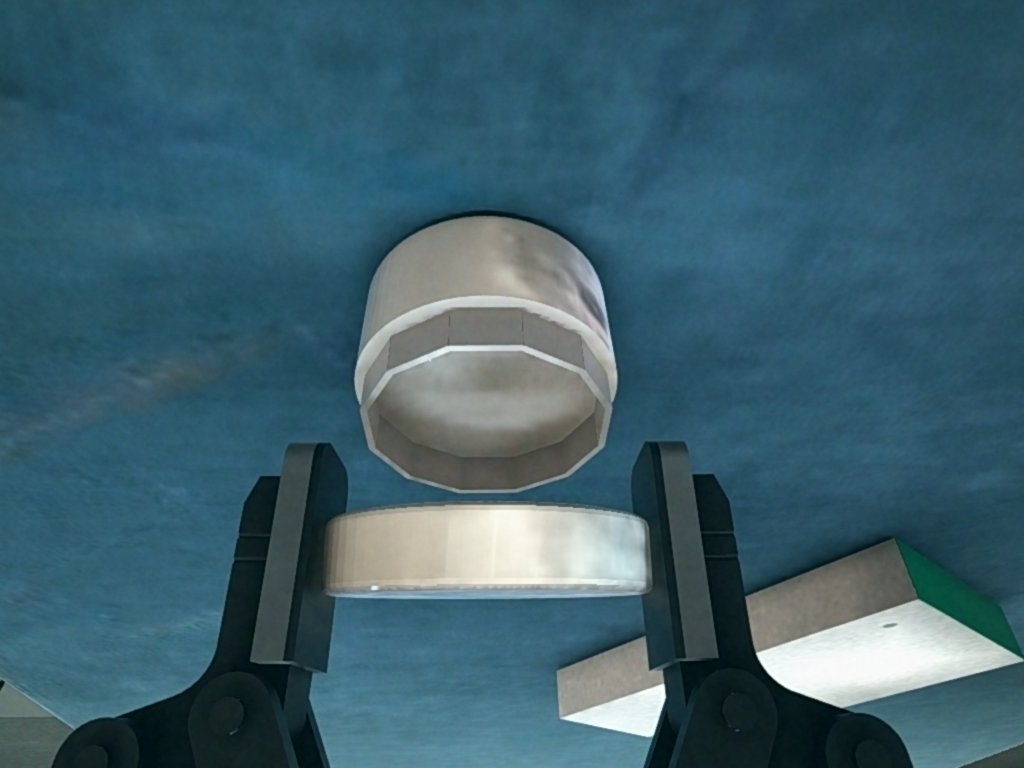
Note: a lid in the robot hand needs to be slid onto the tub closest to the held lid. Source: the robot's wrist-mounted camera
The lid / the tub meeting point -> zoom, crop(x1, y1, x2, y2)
crop(210, 208, 770, 768)
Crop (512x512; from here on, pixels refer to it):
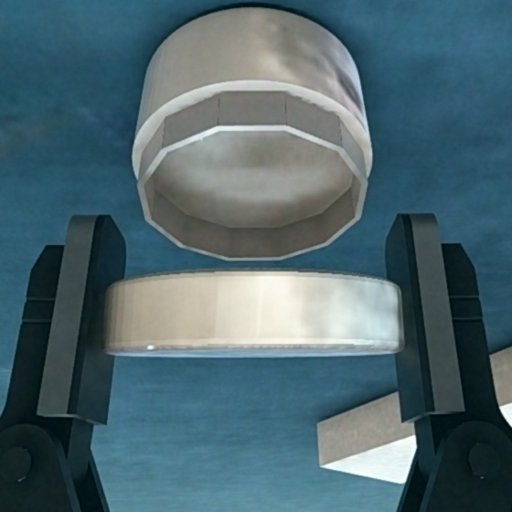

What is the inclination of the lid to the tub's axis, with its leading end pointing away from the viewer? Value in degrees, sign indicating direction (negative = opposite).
-21

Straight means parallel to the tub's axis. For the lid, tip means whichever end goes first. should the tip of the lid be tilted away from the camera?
yes
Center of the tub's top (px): [253, 202]
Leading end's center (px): [254, 289]
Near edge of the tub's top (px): [252, 122]
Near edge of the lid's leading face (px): [253, 266]
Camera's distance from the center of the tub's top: 14.3 cm
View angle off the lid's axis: 83°
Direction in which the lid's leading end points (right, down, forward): [-0.01, -0.95, 0.32]
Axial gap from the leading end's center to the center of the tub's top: 22.5 mm
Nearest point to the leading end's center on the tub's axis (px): [253, 291]
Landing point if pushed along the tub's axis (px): [254, 200]
